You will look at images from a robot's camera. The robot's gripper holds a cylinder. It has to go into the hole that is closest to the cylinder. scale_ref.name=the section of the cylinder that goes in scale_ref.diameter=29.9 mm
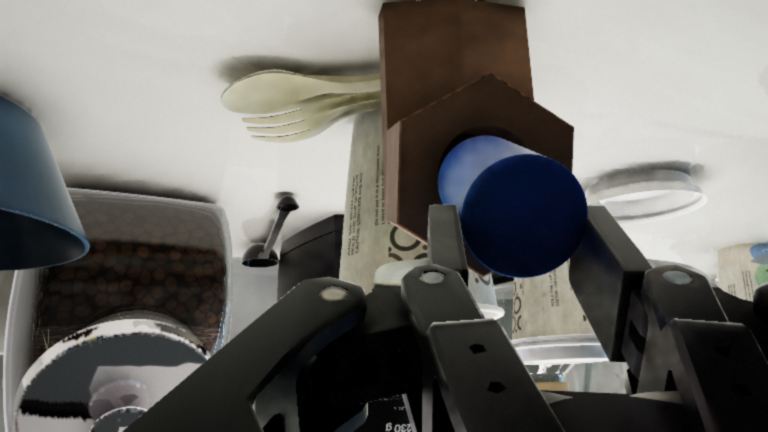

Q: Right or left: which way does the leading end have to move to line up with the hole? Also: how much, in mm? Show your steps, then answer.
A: Leading end at (484, 181), hole at (486, 175)
Gap along the axis ≈ 5.4 mm
Pushed straight in, it lands at (479, 182)
Its miss has a component of 7.0 px left
Scale that way ≈ 2.98 px/mm
Offset = 7.0 / 2.98 = 2.3 mm
Answer: 2.3 mm right
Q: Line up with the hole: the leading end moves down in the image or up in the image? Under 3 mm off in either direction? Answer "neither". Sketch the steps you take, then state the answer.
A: Leading end at (484, 181), hole at (486, 175)
Gap along the axis ≈ 5.4 mm
Pushed straight in, it lands at (479, 182)
Its miss has a component of 6.9 px down in the image
Scale that way ≈ 3.05 px/mm
Offset = 6.9 / 3.05 = 2.3 mm
Answer: neither
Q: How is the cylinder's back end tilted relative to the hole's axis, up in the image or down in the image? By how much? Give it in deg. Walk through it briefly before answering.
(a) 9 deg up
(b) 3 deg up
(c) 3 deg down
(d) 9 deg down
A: Leading end at (484, 181)
50 mm back along its center line: (515, 210)
If it were straight, that would be at (534, 179)
The difference has a component of 30.9 px down in the image
At about 4.05 px/mm, that's 30.9 / 4.05 = 7.6 mm
Its back end leans asin(7.6 / 50) = 9° that way, so its leading end points up in the image
Answer: d
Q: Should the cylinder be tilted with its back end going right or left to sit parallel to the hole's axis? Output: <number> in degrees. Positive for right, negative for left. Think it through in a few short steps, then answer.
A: Leading end at (484, 181)
50 mm back along its center line: (515, 210)
If it were straight, that would be at (534, 179)
The difference has a component of 17.9 px left
At about 3.94 px/mm, that's 17.9 / 3.94 = 4.5 mm
Its back end leans asin(4.5 / 50) = 5° that way, so its leading end points right
Answer: 5
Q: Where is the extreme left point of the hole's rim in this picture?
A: (437, 175)
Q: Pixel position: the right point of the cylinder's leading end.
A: (530, 182)
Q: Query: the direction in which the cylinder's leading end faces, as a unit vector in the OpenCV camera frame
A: [-0.01, -0.19, 0.98]
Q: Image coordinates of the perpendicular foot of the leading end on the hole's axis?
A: (491, 174)
